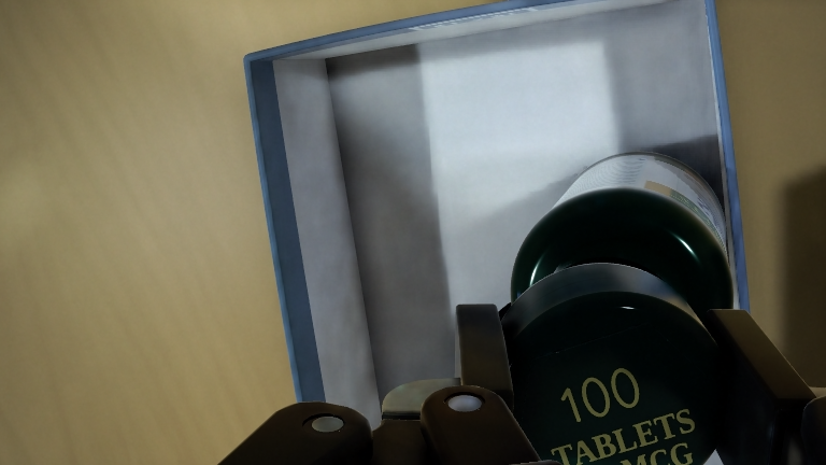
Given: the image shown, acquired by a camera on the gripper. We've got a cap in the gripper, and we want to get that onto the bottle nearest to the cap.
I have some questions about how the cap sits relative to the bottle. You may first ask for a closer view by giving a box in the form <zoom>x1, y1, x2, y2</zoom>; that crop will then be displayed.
<zoom>440, 155, 750, 465</zoom>
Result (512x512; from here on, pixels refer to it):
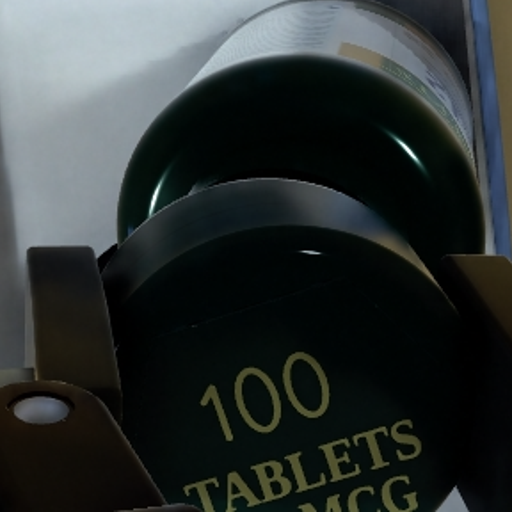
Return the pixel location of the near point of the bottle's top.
(313, 172)
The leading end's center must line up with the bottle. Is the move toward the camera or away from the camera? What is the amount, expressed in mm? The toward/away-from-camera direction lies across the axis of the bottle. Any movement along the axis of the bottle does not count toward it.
Toward, 0.2 mm
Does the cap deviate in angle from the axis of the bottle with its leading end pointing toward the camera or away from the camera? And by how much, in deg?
Toward, 2°
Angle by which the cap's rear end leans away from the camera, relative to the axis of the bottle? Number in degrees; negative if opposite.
2
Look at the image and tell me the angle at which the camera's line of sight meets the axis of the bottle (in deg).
18°
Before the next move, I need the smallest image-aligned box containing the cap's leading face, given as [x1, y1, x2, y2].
[82, 176, 438, 499]
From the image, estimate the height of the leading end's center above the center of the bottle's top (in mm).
20.0 mm
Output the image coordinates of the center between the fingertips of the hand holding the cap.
(256, 328)
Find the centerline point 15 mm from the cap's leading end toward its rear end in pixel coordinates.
(280, 405)
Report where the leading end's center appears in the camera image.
(258, 343)
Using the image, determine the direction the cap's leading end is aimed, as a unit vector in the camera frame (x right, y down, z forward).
[0.04, -0.29, 0.96]
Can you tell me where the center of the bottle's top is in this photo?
(277, 289)
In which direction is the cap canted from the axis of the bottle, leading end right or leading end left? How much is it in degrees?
Left, 15°
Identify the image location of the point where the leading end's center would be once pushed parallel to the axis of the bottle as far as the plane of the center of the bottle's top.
(275, 290)
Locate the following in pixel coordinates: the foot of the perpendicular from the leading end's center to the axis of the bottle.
(260, 342)
